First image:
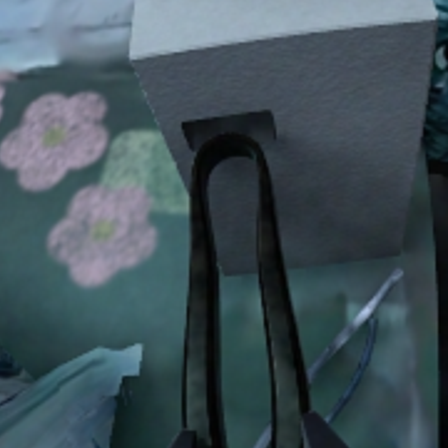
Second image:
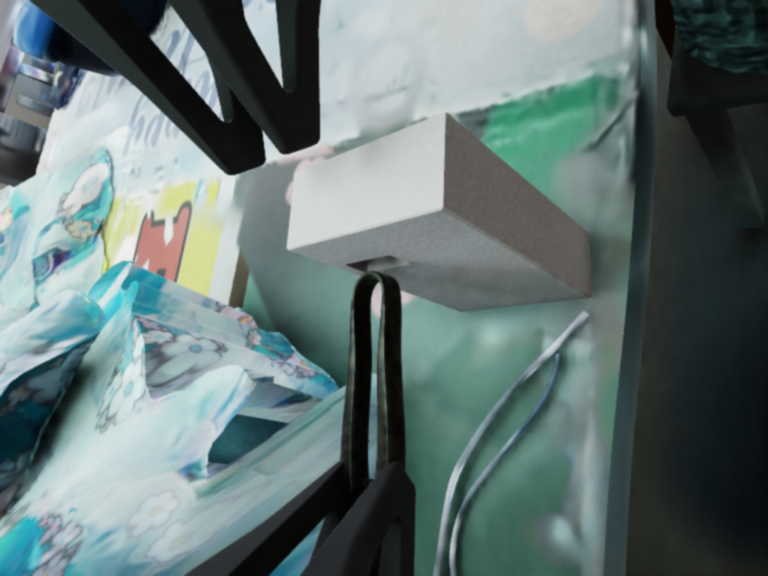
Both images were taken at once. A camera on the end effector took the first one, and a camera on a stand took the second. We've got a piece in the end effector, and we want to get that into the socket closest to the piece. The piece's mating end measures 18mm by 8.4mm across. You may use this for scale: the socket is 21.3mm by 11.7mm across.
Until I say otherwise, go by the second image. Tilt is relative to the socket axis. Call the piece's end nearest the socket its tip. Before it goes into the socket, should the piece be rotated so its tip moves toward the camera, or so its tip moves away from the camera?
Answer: It should be rotated so its tip moves away from the camera.

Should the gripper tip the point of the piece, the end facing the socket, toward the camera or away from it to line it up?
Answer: Away from it

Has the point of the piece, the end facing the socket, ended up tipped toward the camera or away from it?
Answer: Toward the camera

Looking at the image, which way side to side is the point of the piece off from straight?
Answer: Left

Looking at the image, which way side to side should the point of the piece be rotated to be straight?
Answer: Right

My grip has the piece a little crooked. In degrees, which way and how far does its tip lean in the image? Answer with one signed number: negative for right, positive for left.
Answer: 2°
